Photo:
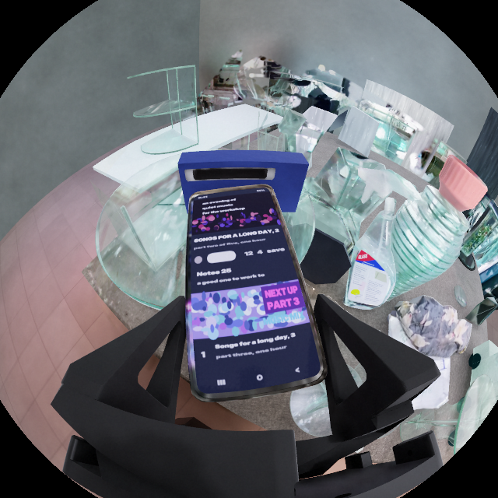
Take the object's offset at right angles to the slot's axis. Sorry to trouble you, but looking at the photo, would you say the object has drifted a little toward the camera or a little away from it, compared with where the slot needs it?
away
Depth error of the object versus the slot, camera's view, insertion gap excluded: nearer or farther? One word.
farther
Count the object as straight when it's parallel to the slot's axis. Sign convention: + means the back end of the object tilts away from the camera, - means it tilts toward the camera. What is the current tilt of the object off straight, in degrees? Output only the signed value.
+2
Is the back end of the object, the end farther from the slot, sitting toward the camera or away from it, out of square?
Away from it
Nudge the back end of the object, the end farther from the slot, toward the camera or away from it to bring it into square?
Toward the camera
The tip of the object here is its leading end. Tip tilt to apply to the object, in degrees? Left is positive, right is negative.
-3°
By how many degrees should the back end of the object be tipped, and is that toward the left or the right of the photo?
3°, toward the left.
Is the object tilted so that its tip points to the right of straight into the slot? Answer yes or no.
no
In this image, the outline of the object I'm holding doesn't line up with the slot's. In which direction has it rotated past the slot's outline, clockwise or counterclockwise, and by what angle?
Counterclockwise, 4°.
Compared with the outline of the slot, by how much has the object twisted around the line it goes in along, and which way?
Anticlockwise, 4°.
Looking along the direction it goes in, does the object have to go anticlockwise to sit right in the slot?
No
